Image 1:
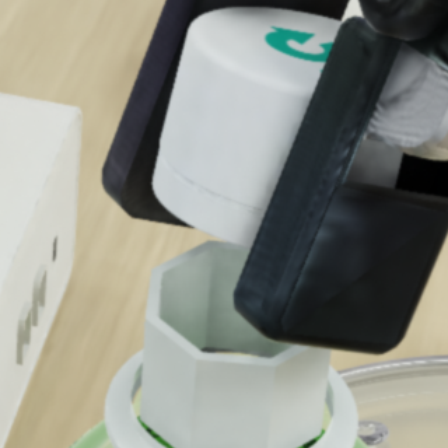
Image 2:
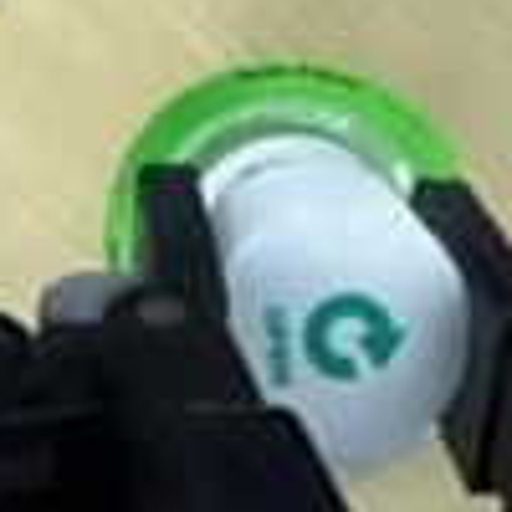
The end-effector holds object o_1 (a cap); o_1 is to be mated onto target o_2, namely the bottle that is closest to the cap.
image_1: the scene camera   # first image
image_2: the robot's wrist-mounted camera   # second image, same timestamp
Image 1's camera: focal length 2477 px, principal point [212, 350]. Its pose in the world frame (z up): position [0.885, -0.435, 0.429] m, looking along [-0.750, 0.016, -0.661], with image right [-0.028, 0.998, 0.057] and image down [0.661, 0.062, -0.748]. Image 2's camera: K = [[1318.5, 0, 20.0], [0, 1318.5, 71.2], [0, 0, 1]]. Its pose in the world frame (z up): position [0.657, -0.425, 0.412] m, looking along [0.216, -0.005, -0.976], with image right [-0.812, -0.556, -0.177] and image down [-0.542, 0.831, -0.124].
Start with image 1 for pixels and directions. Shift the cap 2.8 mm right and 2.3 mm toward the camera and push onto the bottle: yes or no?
No. That move goes the wrong way. Swing the cap's rear end 8° left and 16° toward the camera, pivoting on its leading end. Move the cap 2.8 mm left and 2.3 mm toward the camera. Then guide it straight on.
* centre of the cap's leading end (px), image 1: [272, 208]
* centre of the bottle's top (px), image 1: [241, 300]
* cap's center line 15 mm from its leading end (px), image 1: [300, 93]
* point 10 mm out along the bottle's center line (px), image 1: [246, 237]
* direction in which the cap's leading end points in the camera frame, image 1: [-0.21, 0.88, 0.42]
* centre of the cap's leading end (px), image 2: [303, 278]
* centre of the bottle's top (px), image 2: [298, 248]
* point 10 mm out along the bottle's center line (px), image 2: [300, 248]
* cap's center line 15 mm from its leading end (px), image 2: [328, 319]
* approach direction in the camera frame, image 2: [0.18, 0.12, 0.98]
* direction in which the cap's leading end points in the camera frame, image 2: [0.03, -0.15, 0.99]
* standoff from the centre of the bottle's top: 12.9 mm
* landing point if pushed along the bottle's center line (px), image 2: [300, 275]
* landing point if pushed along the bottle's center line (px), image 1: [265, 290]
